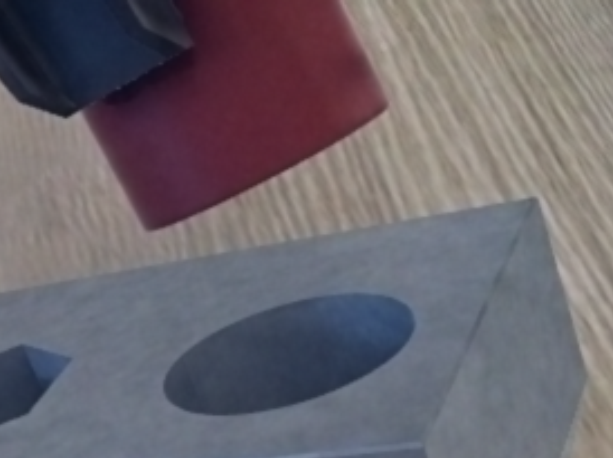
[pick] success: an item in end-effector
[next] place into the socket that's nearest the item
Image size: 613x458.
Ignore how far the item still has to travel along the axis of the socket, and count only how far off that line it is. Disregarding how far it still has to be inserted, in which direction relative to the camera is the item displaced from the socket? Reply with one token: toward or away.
toward
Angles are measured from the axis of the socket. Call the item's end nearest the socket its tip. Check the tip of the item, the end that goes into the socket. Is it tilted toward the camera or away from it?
Toward the camera
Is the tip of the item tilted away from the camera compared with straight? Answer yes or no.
no
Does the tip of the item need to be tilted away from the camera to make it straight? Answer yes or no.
yes
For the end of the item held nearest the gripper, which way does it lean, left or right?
left
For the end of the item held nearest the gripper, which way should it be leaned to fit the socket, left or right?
right
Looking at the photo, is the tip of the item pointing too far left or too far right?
It's pointing too far right.
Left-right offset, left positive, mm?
-7 mm
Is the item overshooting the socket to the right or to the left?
right
